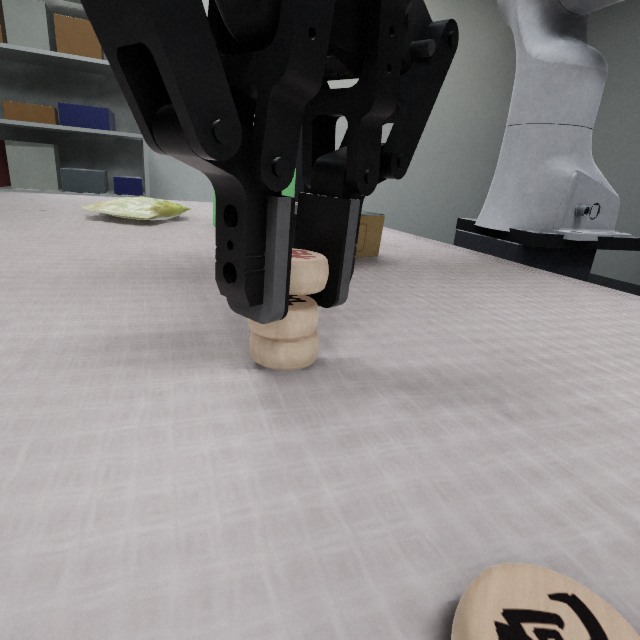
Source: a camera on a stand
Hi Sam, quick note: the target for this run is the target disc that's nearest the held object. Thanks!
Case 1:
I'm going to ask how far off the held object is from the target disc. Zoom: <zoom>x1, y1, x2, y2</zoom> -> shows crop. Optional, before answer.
<zoom>230, 170, 390, 330</zoom>
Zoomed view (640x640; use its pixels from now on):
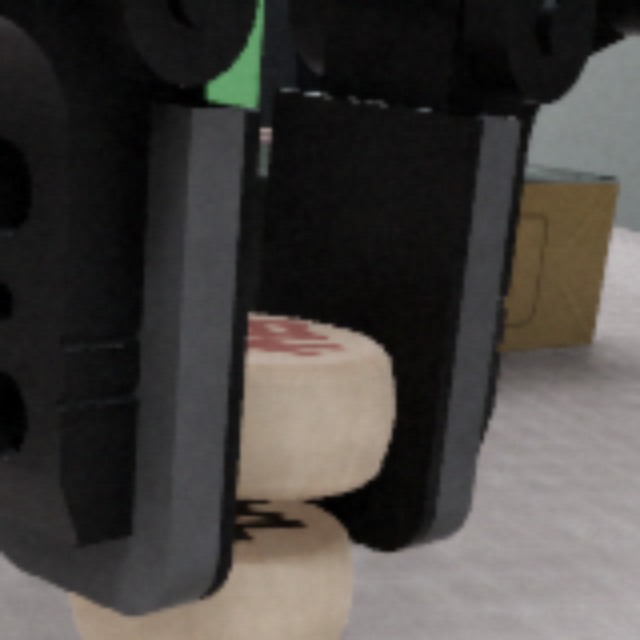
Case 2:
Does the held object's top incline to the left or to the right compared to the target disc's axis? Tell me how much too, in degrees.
1° right
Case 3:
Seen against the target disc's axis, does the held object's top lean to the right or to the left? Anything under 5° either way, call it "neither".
neither
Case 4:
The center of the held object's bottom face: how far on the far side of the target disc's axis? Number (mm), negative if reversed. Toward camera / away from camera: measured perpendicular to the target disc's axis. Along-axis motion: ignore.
-2
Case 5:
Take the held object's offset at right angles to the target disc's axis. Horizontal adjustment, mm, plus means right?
-2 mm
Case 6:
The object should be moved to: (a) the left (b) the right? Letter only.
a
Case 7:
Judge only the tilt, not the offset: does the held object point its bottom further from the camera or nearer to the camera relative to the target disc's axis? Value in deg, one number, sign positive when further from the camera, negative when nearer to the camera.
1
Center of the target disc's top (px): (215, 517)
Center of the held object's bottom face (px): (241, 463)
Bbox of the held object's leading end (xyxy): [101, 427, 380, 505]
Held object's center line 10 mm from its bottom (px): (250, 346)
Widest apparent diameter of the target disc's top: 269 px
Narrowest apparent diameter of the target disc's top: 77 px
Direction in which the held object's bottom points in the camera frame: [-0.09, 0.94, 0.34]
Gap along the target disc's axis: 5 mm
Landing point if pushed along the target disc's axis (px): (238, 523)
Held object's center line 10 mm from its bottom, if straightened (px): (248, 345)
